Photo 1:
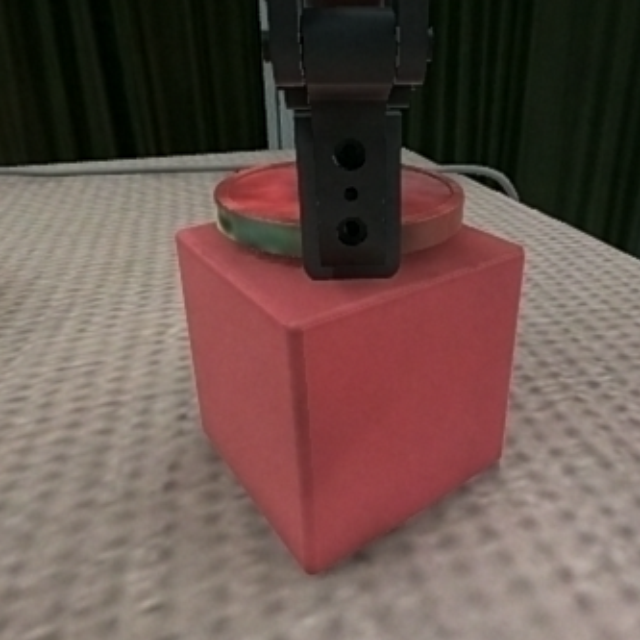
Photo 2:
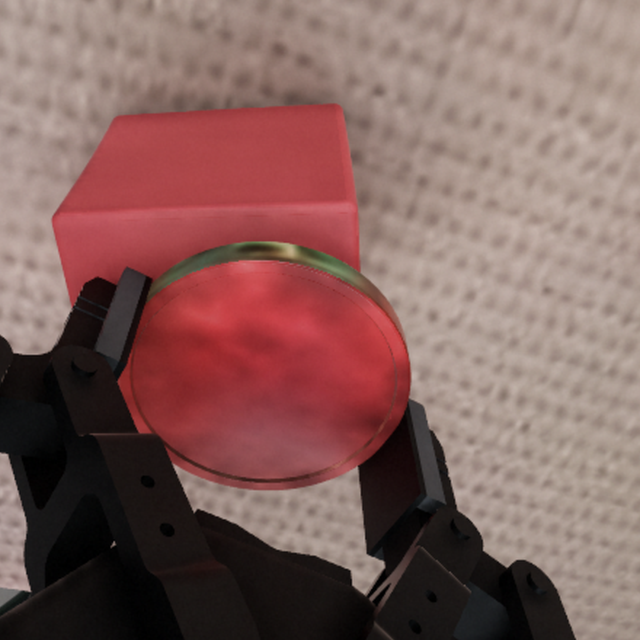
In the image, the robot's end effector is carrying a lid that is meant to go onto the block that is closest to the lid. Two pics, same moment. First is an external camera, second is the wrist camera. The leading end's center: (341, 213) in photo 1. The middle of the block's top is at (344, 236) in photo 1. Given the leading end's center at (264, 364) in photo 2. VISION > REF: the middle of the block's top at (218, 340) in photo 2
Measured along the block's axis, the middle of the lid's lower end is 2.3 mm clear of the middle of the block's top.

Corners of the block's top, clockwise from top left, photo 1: (167, 228), (373, 187), (532, 244), (290, 325)
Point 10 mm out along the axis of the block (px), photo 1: (343, 200)
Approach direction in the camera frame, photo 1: [-0.01, 0.92, 0.39]
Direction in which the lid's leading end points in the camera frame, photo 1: [-0.03, 0.92, 0.39]
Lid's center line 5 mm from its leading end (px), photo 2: (263, 377)
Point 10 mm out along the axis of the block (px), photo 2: (215, 364)
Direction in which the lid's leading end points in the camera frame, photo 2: [0.03, -0.51, 0.86]
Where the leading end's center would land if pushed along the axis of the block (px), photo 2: (265, 359)
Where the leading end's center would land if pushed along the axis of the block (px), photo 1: (341, 221)

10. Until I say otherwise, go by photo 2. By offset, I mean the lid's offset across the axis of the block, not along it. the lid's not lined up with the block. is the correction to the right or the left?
to the left

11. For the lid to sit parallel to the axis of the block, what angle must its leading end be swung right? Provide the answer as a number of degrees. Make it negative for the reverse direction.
-0.7

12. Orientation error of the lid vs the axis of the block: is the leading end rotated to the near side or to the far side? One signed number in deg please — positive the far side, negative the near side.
-0.8

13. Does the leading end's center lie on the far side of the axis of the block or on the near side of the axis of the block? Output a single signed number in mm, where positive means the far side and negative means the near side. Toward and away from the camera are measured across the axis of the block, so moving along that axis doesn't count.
4.6
